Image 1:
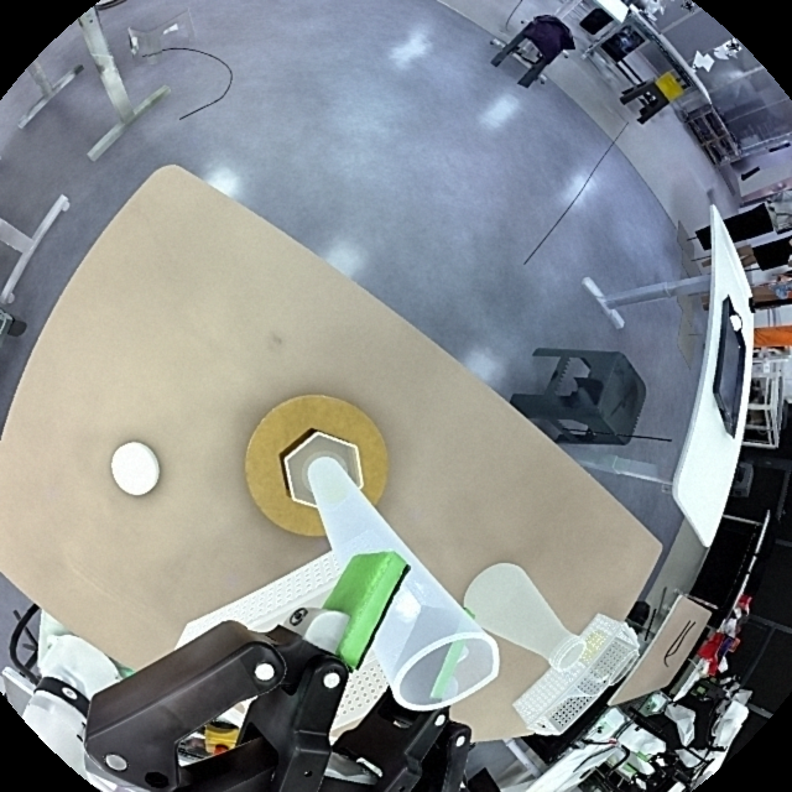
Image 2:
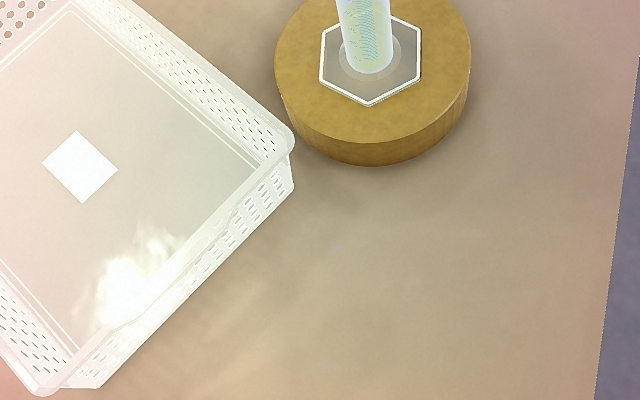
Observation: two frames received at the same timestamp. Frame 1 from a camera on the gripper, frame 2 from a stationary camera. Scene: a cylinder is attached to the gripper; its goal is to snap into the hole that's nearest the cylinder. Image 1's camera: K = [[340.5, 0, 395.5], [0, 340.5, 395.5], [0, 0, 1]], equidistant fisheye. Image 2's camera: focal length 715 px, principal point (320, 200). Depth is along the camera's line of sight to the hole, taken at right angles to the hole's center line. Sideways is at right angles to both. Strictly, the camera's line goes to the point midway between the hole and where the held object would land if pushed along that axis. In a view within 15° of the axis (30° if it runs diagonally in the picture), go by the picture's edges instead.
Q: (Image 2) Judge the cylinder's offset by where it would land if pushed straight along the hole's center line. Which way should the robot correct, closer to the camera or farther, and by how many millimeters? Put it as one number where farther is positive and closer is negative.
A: +5.4 mm

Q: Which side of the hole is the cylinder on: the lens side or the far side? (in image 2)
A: the lens side
